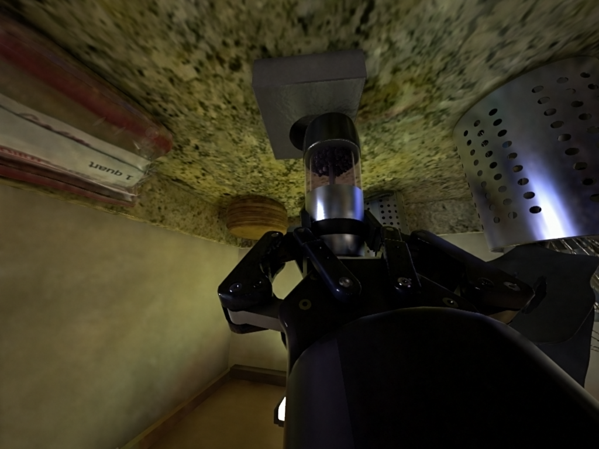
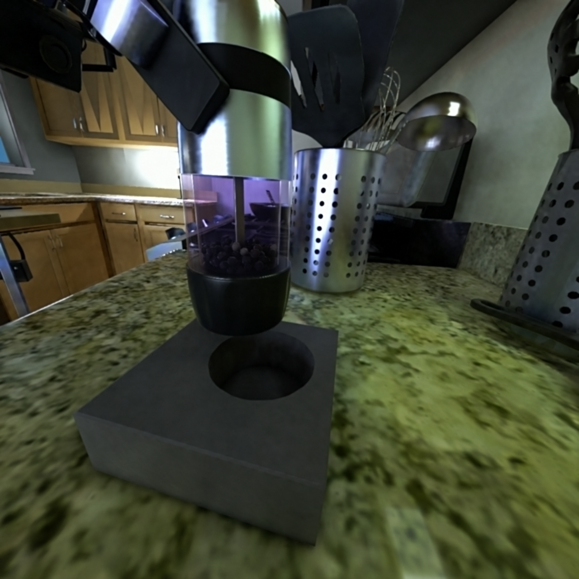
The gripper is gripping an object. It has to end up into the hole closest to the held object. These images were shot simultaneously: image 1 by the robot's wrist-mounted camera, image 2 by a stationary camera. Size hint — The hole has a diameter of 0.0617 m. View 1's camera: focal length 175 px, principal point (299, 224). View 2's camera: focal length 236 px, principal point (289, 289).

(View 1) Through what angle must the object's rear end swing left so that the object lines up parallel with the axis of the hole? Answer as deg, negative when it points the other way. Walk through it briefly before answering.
Leading end at (329, 132)
50 mm back along its center line: (331, 171)
If it were straight, that would be at (332, 171)
The difference has a component of 0.8 px left
At about 0.98 px/mm, that's 0.8 / 0.98 = 0.8 mm
Its rear end leans asin(0.8 / 50) = 1° that way, so its leading end points right
=> -1
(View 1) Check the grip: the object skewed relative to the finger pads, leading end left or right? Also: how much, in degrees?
Right, 1°
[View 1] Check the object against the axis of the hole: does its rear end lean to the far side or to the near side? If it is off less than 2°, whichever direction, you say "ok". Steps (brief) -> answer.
If it were straight, the object would be seen about 46° from end-on
It's seen about 46° from end-on
Its rear end leans 46 - 46 = 0°
=> ok
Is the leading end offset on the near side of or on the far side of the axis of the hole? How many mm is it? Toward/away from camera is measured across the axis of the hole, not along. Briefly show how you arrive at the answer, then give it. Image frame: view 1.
View 1: leading end at (329, 132), hole at (313, 135)
View 2: leading end at (242, 314), hole at (262, 358)
Let g be the gap along the axis, d the offset away from view 1's camera, and s the offset to the right in view 1
s ≈ 19.3 mm
In view 1 it looks -1.5 mm out along the axis: 0.72 g + 0.69 d - 0.04 s = -1.5
In view 2 it looks -14.0 mm across the axis (right is positive): 0.97 d + 0.24 s = -14.0
Solving: g = 17.4 mm, d = -19.2 mm
=> Near side, 19.2 mm
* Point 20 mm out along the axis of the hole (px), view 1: (314, 149)
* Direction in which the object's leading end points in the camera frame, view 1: [0.01, -0.96, 0.29]
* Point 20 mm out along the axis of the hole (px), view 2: (263, 329)
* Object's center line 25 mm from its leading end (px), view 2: (241, 278)
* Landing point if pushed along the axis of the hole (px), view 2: (242, 336)
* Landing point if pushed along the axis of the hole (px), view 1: (328, 121)
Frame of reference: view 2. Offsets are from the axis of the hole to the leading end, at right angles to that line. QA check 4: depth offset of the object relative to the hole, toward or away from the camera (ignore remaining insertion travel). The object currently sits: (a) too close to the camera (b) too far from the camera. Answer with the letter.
b
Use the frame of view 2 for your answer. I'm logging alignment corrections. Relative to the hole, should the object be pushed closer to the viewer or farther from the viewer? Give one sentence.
It should be pushed closer to the viewer.
